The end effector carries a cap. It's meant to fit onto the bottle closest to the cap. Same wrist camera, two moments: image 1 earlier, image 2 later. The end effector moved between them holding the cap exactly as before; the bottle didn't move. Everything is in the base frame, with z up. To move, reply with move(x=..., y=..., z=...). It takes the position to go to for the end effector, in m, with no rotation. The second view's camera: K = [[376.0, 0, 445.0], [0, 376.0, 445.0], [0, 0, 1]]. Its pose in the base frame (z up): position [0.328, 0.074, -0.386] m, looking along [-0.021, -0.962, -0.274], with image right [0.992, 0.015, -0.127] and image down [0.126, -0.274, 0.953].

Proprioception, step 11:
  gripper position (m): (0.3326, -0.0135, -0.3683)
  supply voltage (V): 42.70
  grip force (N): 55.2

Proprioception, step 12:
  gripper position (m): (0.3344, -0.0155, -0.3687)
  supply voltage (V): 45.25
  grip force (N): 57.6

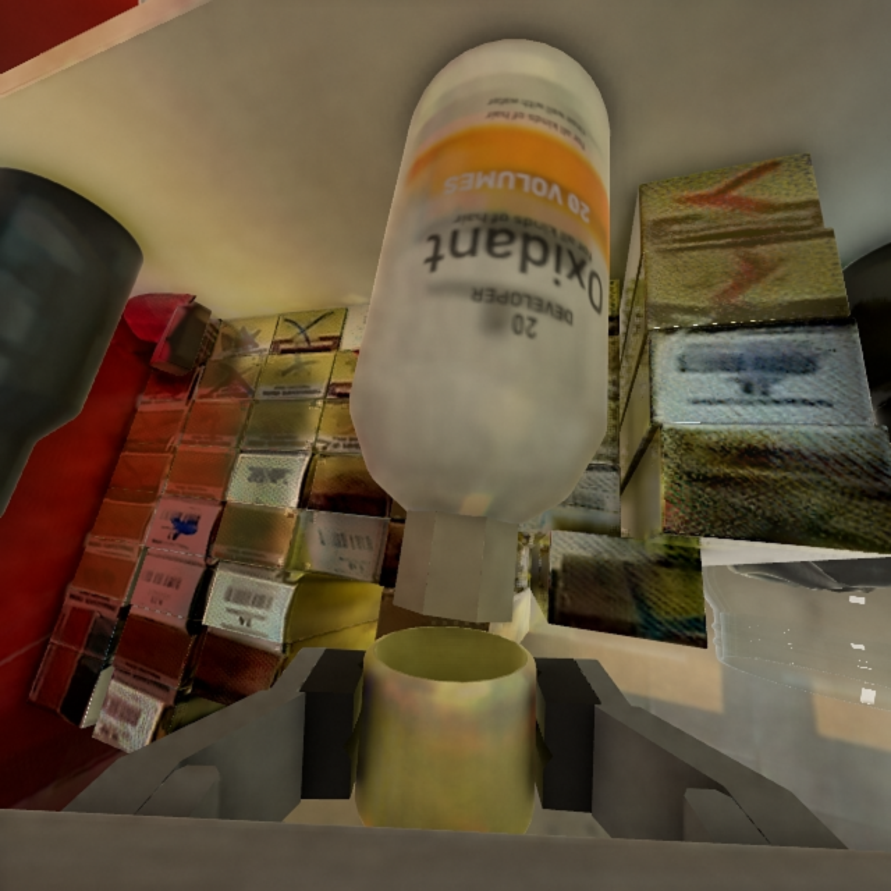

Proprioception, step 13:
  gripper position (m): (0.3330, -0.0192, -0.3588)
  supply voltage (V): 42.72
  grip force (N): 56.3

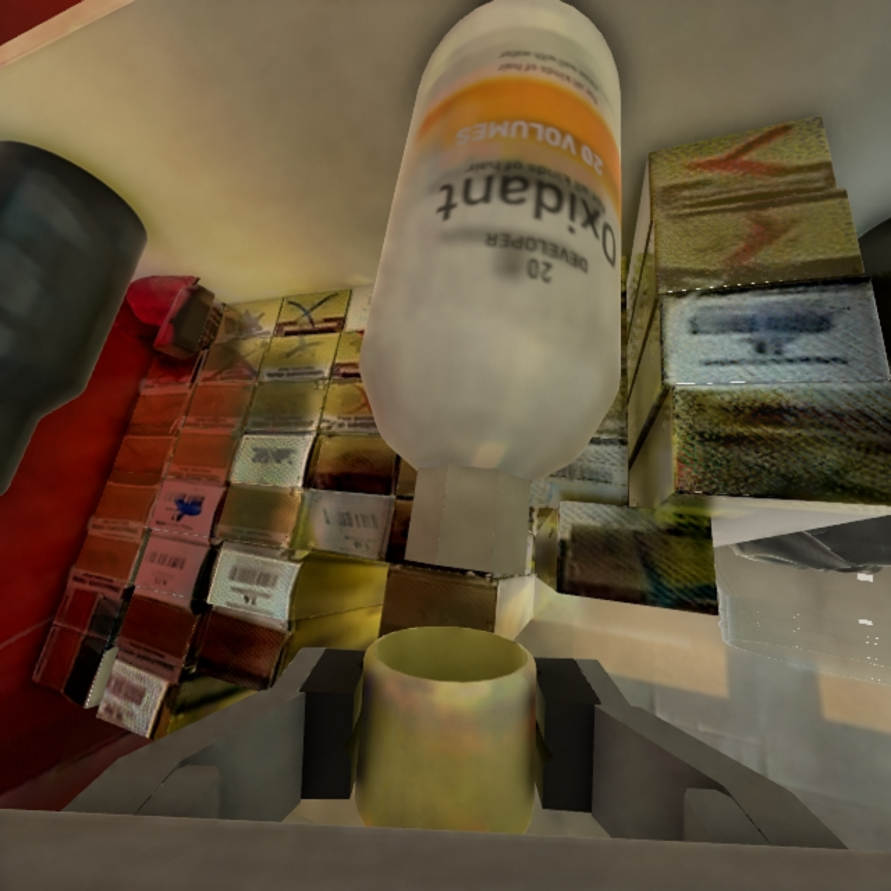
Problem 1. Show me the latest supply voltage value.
42.72 V
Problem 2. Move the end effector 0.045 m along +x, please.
move(x=0.3780, y=-0.0192, z=-0.3588)
